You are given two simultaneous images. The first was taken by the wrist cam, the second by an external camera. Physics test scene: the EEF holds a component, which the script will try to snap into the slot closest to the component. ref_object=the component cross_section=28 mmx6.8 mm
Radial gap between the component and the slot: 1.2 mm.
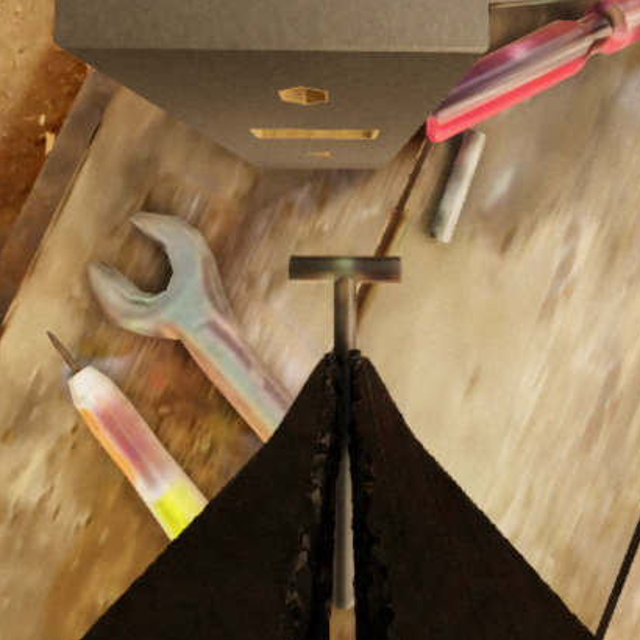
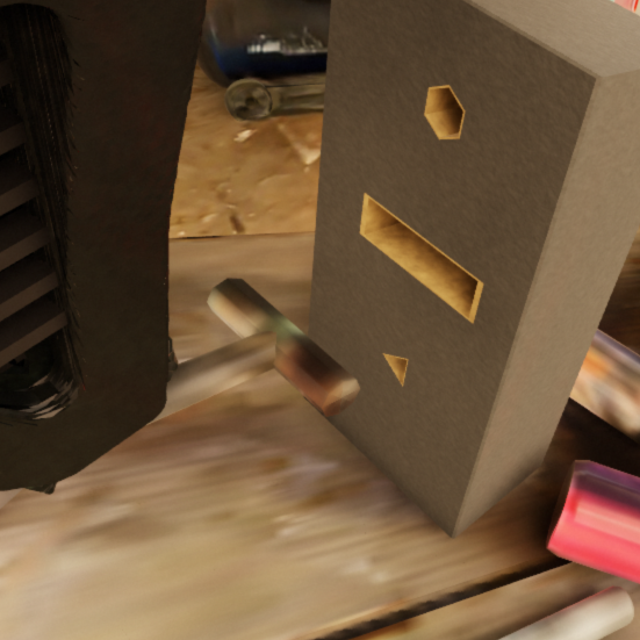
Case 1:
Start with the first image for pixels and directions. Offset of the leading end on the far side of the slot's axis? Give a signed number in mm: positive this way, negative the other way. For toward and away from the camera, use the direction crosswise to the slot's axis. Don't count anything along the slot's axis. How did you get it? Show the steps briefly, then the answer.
The first image: leading end at (345, 255), slot at (315, 134)
The second image: leading end at (301, 336), slot at (417, 256)
Let g be the gap along the axis, d the offset away from the first image's camera, and s the offset to the right in the first image
s ≈ 8.0 mm
In the first image it looks 30.5 mm out along the axis: 0.97 g + 0.22 d - 0.01 s = 30.5
In the second image it looks 4.4 mm across the axis (down is positive): 0.64 d + 0.76 s = 4.4
Solving: g = 32.1 mm, d = -2.6 mm
Answer: -2.6

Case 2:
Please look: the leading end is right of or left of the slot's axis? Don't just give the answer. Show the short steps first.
Leading end at (345, 255), slot at (315, 134)
Gap along the axis ≈ 31.9 mm
Pushed straight in, it lands at (345, 132)
Its miss has a component of 30.2 px right
Scale that way ≈ 3.79 px/mm
Offset = 30.2 / 3.79 = 8.0 mm
Answer: right

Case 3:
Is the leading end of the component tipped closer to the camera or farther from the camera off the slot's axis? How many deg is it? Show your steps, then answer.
If it were straight, the component would be seen about 96° from end-on
It's seen about 94° from end-on
Its rear end leans 96 - 94 = 2° closer to the camera, so its leading end points farther from the camera
Answer: farther, 2°

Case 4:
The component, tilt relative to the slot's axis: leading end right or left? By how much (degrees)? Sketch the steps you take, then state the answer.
Leading end at (345, 255)
50 mm back along its center line: (344, 463)
If it were straight, that would be at (344, 458)
The difference has a component of 0.4 px left
At about 4.05 px/mm, that's 0.4 / 4.05 = 0.1 mm
Its rear end leans asin(0.1 / 50) = 0° that way
Answer: 0°
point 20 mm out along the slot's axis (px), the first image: (315, 209)
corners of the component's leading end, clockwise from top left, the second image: (247, 275), (362, 375), (358, 400), (246, 300)
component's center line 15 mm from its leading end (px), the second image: (208, 375)
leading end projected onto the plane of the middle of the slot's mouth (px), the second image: (448, 270)
